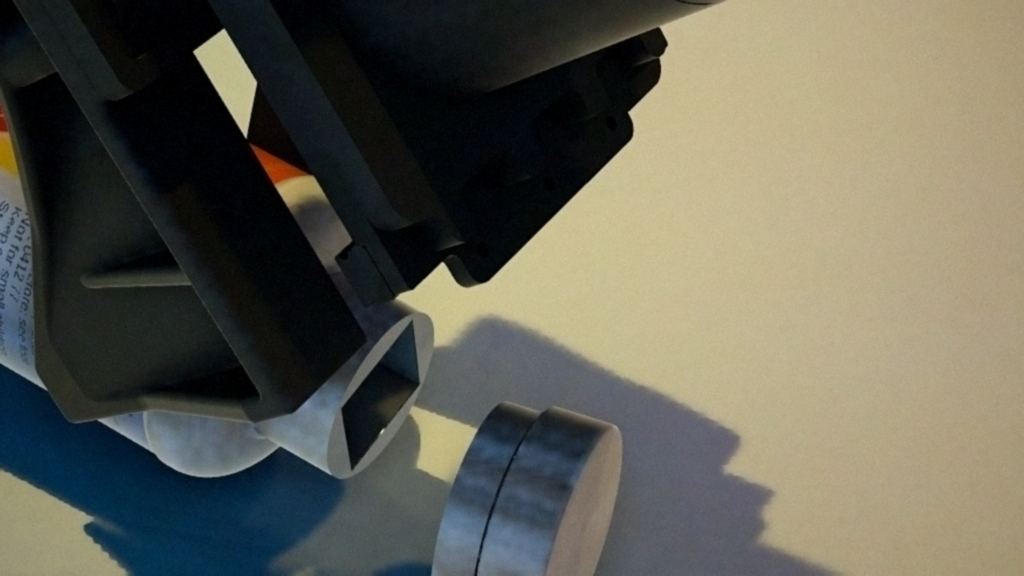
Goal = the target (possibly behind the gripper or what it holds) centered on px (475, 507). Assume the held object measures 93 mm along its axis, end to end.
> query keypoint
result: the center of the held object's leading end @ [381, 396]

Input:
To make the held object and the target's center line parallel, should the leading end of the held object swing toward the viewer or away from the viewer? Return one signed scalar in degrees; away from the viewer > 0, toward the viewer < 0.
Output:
+4
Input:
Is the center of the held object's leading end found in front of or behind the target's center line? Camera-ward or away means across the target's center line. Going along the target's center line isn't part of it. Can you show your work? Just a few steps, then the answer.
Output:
Leading end at [381, 396], target at [475, 507]
Gap along the axis ≈ 24.2 mm
Pushed straight in, it lands at [512, 437]
Its miss has a component of 14.2 px away from the viewer
Scale that way ≈ 1.47 px/mm
Offset = 14.2 / 1.47 = 9.7 mm
=> Behind
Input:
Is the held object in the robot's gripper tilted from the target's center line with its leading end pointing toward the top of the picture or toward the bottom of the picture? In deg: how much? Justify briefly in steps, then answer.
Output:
Leading end at [381, 396]
50 mm back along its center line: [151, 268]
If it were straight, that would be at [124, 314]
The difference has a component of 52.4 px toward the top of the picture
At about 5.65 px/mm, that's 52.4 / 5.65 = 9.3 mm
Its rear end leans asin(9.3 / 50) = 11° that way, so its leading end points toward the bottom of the picture
=> Down, 11°
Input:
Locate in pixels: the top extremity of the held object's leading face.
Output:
[425, 313]
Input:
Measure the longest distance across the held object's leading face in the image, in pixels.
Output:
187 px
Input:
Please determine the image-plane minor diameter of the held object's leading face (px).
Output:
66 px
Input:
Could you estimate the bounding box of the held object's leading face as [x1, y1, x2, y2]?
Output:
[327, 312, 434, 478]
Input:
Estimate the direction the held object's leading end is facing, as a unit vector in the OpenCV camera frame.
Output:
[0.84, 0.44, -0.33]
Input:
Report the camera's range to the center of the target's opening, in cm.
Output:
39.4 cm
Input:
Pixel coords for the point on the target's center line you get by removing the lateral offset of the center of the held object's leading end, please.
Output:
[341, 463]
